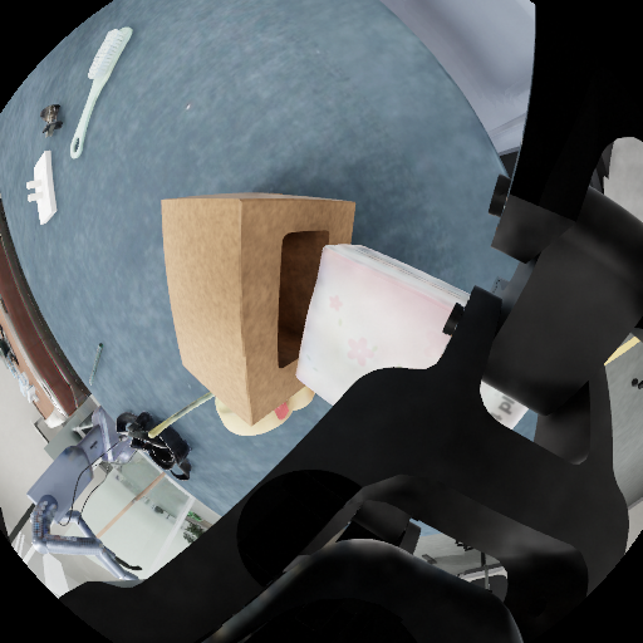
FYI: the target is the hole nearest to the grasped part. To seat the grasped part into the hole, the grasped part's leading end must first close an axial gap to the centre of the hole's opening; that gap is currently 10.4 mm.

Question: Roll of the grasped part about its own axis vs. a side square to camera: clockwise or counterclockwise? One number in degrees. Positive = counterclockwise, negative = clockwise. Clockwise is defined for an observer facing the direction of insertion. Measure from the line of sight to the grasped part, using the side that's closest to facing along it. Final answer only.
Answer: 30

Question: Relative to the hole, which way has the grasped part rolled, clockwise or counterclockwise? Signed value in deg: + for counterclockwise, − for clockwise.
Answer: -3

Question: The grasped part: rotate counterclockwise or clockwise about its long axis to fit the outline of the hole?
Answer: Counterclockwise

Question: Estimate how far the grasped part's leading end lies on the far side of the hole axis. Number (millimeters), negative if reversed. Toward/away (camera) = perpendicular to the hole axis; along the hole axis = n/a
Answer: -0.1

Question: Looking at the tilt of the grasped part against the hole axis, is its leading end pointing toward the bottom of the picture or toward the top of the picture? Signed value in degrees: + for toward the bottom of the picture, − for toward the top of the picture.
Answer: -7

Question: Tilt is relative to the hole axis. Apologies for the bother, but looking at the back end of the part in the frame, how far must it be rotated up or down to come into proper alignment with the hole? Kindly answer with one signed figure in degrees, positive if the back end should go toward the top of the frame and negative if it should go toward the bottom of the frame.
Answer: +7°
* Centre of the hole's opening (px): x=302, y=300
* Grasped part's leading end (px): x=324, y=310
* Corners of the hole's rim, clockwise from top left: x=280, y=233, x=330, y=228, x=318, y=345, x=277, y=372
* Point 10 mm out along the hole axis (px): x=323, y=309
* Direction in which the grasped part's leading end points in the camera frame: [-0.76, -0.46, 0.45]
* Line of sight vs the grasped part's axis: 62 degrees
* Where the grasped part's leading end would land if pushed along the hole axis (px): x=302, y=301
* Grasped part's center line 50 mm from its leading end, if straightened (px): x=456, y=364
